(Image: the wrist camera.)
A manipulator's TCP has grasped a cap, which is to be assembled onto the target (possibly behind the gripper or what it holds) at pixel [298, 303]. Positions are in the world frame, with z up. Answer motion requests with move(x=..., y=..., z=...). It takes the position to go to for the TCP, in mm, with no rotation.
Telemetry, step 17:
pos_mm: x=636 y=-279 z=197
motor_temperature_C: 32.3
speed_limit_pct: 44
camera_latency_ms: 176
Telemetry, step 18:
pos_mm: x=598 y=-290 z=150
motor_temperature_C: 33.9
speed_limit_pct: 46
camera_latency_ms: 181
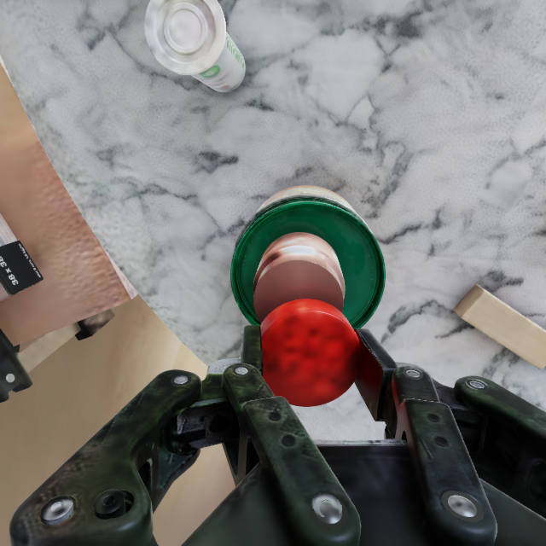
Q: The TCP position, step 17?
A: x=636 y=-279 z=197
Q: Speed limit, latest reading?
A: 46%
